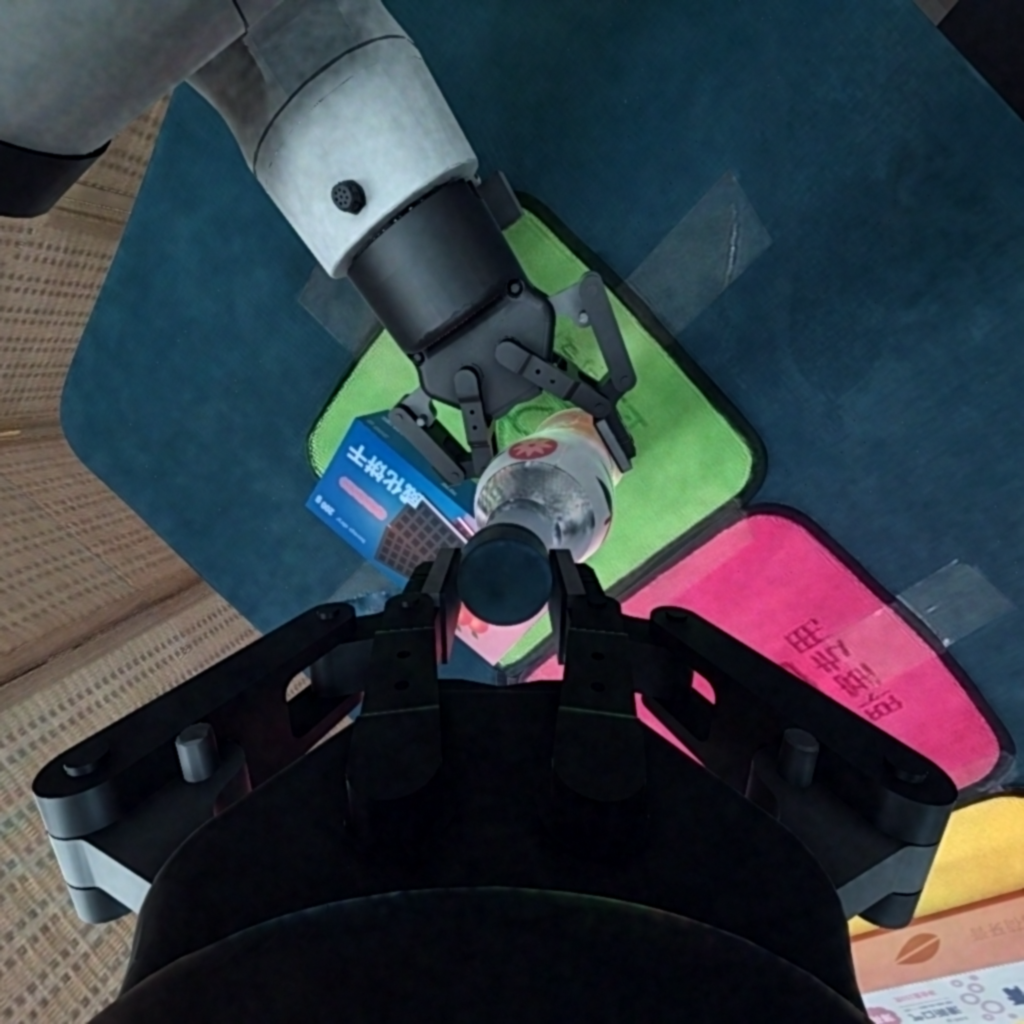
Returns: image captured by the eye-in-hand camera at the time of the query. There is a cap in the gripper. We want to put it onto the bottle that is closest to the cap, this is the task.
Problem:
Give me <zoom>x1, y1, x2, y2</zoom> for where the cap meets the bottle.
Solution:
<zoom>440, 490, 580, 630</zoom>
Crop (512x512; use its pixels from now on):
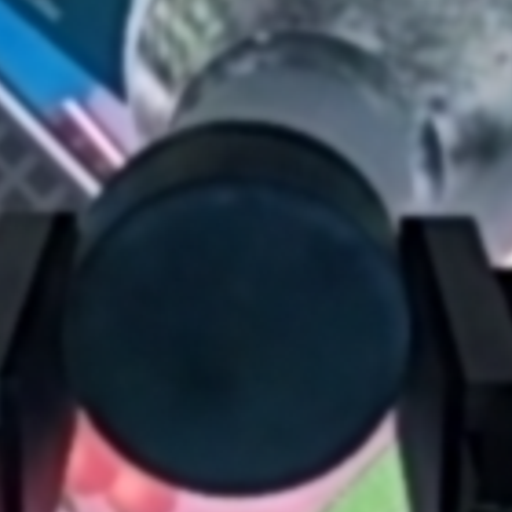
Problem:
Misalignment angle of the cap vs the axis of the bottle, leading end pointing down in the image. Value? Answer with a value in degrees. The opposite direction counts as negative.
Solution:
3
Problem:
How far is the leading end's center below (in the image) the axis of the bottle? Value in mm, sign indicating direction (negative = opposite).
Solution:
1.5
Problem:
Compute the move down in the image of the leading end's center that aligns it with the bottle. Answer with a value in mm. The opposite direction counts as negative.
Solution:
-1.5
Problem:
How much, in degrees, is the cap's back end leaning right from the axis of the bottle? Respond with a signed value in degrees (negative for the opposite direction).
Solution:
16
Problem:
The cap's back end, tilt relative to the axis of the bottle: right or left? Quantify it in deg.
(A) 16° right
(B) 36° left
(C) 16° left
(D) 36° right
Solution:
A
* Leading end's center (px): (238, 273)
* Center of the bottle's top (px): (253, 240)
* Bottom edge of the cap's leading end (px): (238, 422)
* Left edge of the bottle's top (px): (125, 225)
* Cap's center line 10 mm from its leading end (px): (236, 314)
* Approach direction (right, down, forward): [0.27, -0.30, 0.92]
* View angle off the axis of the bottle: 28°
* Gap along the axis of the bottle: 4.9 mm
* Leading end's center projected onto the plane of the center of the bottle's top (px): (251, 253)
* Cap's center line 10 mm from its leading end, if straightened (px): (207, 317)
